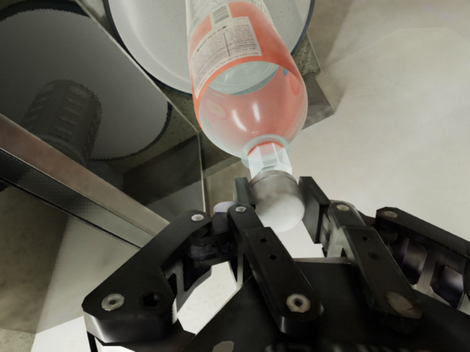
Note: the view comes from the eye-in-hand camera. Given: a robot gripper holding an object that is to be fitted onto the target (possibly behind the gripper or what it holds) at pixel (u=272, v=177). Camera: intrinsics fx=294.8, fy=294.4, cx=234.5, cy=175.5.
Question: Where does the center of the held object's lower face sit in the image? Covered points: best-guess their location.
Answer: x=271, y=191
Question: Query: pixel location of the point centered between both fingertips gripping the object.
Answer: x=271, y=191
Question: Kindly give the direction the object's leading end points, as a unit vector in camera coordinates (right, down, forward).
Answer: [-0.07, -0.58, 0.81]
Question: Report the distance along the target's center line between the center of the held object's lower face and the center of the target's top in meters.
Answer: 0.0086 m
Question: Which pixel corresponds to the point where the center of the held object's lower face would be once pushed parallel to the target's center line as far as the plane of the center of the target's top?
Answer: x=268, y=180
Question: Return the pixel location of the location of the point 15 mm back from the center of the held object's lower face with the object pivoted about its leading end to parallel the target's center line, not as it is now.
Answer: x=277, y=212
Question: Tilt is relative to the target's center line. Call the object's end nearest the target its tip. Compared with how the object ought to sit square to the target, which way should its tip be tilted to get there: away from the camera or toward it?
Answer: Toward it
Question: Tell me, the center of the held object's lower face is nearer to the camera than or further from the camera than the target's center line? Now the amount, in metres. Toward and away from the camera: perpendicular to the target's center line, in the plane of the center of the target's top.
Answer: further, 0.0017 m
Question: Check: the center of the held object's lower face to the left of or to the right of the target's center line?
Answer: left
